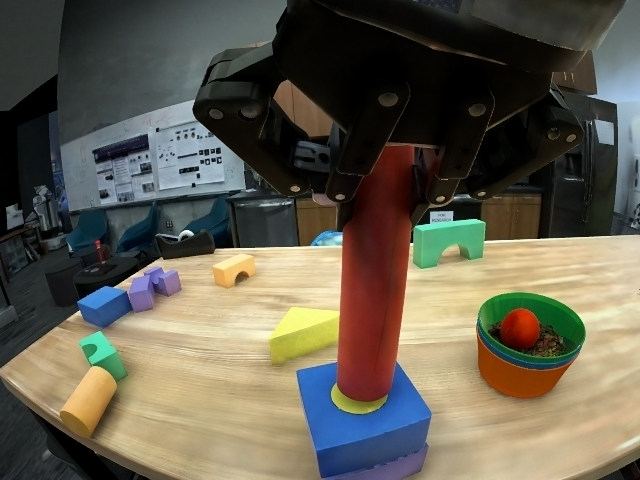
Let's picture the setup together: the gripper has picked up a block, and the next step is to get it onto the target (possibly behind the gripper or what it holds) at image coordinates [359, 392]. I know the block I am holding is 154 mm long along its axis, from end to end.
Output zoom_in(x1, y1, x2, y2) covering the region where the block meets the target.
zoom_in(240, 210, 500, 470)
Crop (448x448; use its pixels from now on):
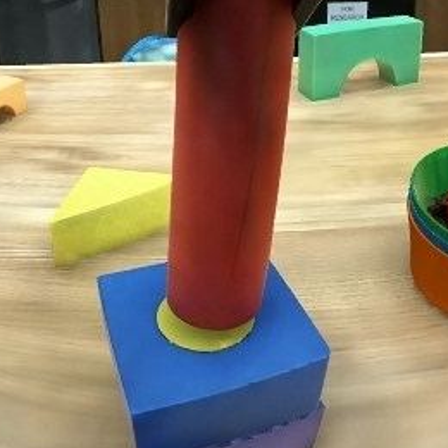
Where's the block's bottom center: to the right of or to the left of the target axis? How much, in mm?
3.1 mm right
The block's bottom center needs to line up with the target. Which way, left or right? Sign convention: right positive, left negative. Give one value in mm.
-3.1
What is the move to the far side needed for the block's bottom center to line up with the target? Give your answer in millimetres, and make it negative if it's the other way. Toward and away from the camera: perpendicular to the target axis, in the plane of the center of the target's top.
-3.5
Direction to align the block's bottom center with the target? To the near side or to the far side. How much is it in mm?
3.5 mm to the near side
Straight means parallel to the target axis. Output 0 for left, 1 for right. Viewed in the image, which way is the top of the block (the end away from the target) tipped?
1
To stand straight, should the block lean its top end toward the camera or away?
toward
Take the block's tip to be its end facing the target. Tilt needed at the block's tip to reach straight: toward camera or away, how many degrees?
Away, 2°
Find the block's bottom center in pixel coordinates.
(213, 298)
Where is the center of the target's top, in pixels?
(205, 314)
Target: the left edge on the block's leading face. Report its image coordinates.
(166, 296)
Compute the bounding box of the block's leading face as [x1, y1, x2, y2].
[166, 269, 261, 331]
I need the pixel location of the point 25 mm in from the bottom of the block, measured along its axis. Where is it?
(219, 249)
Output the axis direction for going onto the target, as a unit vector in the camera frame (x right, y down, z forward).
[0.08, 0.95, 0.29]
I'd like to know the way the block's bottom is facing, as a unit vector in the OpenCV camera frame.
[-0.01, 0.97, 0.26]
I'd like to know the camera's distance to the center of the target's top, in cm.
21.1 cm
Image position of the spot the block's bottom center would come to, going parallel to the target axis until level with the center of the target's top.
(213, 308)
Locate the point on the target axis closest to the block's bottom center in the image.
(205, 305)
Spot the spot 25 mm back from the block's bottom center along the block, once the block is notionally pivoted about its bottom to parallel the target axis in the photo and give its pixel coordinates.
(213, 250)
